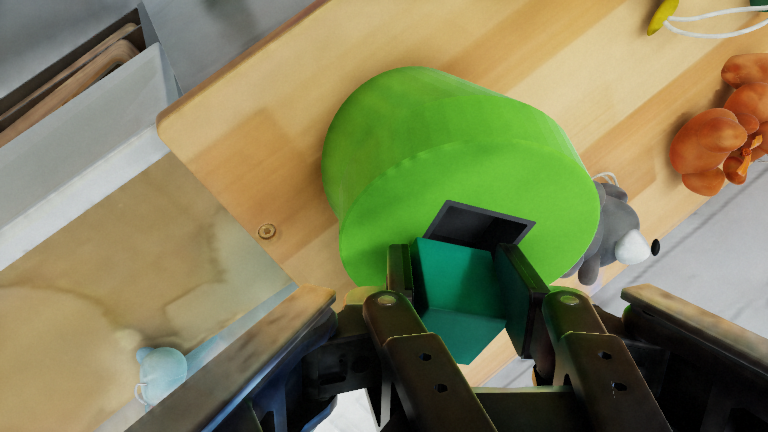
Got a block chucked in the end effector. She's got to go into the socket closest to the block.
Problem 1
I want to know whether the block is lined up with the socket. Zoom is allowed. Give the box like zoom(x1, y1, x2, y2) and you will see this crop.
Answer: zoom(300, 80, 630, 410)
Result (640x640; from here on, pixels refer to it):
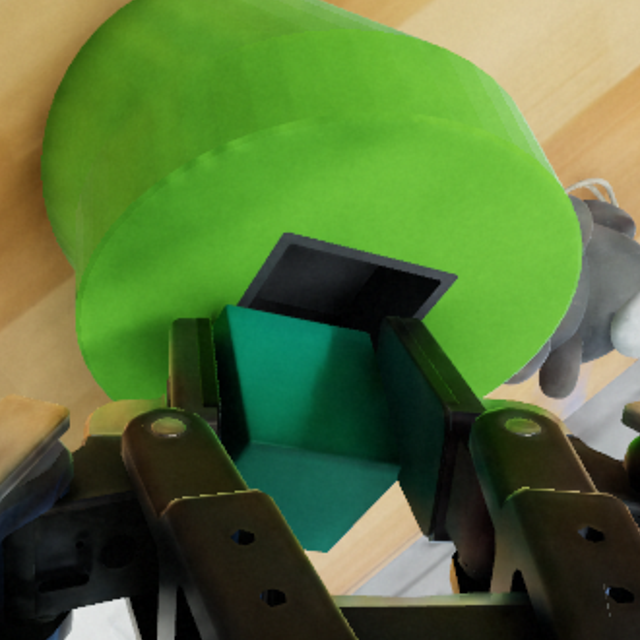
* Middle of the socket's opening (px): (326, 318)
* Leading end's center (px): (264, 366)
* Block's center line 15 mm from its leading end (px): (278, 433)
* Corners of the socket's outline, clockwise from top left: (290, 243), (443, 281), (357, 382), (216, 354)
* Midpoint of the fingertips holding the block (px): (287, 359)
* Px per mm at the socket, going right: 5.6
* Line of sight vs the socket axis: 50°
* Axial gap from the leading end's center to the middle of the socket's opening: 1.6 mm
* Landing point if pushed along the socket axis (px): (263, 360)

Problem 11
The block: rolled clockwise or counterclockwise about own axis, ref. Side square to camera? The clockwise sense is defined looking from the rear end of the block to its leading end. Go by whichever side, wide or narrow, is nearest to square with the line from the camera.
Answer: Clockwise

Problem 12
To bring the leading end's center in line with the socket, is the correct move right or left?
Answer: Right

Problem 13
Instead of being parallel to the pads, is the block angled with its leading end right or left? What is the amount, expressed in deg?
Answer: 3° left

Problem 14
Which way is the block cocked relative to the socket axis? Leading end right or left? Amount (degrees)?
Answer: 1° left

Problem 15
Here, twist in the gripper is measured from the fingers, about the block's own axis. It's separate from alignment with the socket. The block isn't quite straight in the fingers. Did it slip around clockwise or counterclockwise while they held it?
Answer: It slipped around clockwise, 18 degrees.

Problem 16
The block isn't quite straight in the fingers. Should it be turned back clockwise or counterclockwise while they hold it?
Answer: It should be turned back counterclockwise, 18 degrees.

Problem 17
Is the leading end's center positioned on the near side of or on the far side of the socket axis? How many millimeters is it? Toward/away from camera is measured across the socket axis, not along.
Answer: 8.3 mm to the far side

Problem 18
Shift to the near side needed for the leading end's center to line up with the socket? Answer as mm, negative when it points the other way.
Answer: +8.3

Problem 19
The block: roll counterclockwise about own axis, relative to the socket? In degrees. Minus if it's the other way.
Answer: 0
